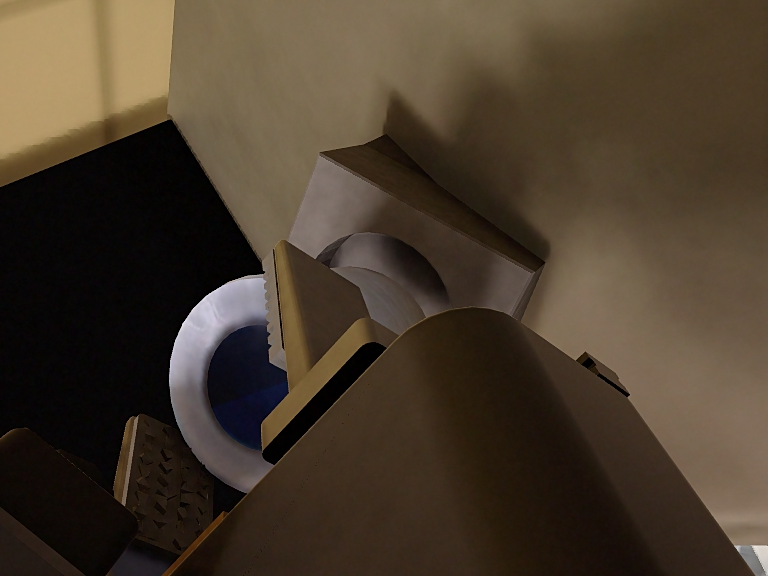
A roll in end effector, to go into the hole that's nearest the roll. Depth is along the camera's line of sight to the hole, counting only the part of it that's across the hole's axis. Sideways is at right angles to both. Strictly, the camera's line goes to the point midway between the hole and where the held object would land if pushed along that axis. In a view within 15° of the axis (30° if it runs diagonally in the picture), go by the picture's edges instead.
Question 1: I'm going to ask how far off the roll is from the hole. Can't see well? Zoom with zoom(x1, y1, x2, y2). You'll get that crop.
zoom(210, 180, 560, 530)
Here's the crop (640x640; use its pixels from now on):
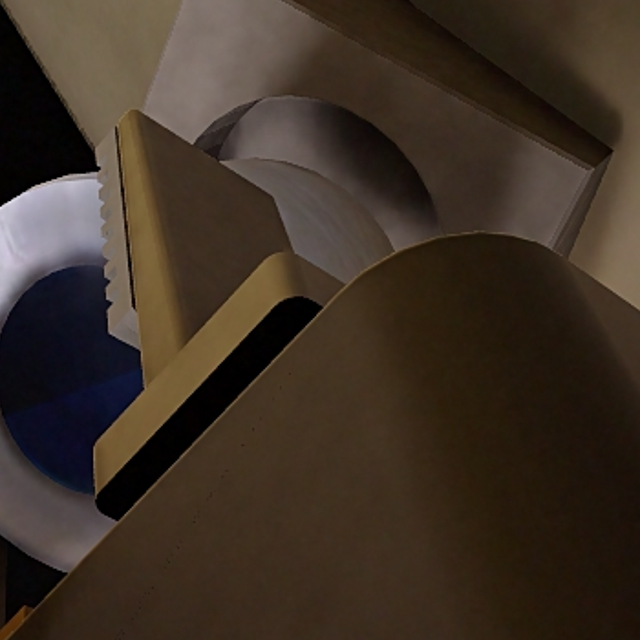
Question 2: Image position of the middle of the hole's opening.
[300, 247]
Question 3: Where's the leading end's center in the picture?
[256, 324]
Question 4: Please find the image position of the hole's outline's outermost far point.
[197, 317]
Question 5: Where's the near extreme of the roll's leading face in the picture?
[390, 240]
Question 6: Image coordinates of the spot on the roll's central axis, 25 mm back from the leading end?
[189, 347]
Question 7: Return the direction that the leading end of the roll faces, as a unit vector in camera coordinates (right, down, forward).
[0.37, -0.06, 0.93]
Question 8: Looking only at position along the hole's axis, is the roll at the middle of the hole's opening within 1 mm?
No
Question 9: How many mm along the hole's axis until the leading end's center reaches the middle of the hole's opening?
25.9 mm
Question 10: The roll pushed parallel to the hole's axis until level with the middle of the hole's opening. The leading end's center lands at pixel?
[321, 278]
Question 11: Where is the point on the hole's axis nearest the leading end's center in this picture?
[233, 289]
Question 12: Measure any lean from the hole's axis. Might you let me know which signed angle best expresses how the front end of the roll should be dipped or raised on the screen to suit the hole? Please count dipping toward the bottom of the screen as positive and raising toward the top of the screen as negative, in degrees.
-7°
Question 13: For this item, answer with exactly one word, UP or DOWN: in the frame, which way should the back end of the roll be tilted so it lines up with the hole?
DOWN
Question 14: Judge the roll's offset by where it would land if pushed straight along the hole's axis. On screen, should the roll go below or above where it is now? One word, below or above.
above
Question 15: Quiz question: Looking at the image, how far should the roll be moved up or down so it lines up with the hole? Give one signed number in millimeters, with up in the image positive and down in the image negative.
+7.0 mm
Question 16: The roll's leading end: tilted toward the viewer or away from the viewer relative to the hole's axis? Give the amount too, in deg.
9 degrees away
